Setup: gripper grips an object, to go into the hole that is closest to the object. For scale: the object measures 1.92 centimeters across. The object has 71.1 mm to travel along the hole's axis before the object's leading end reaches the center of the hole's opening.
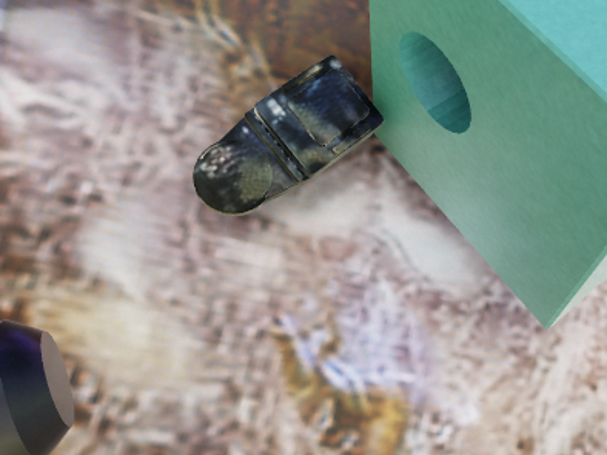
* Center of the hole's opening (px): (434, 84)
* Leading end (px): (58, 378)
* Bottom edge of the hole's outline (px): (464, 132)
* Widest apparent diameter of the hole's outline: 116 px
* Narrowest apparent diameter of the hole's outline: 47 px
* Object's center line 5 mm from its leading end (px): (13, 393)
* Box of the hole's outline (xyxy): [399, 31, 471, 133]
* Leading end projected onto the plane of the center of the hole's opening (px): (461, 120)
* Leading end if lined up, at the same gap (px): (24, 327)
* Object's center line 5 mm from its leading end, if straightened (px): (19, 403)
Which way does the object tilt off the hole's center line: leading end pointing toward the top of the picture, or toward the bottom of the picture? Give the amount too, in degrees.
Down, 16°
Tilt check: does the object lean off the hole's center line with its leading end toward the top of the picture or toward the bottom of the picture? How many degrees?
Down, 16°
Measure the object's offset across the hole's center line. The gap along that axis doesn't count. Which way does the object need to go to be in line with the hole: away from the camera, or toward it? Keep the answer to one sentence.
It needs to go away from the camera.
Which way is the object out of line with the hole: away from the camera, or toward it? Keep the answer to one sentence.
It is out of line toward the camera.
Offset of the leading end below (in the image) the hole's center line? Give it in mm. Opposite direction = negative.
+8.2
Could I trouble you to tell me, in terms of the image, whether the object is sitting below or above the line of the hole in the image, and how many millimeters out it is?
Below, 8.2 mm
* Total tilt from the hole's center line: 16°
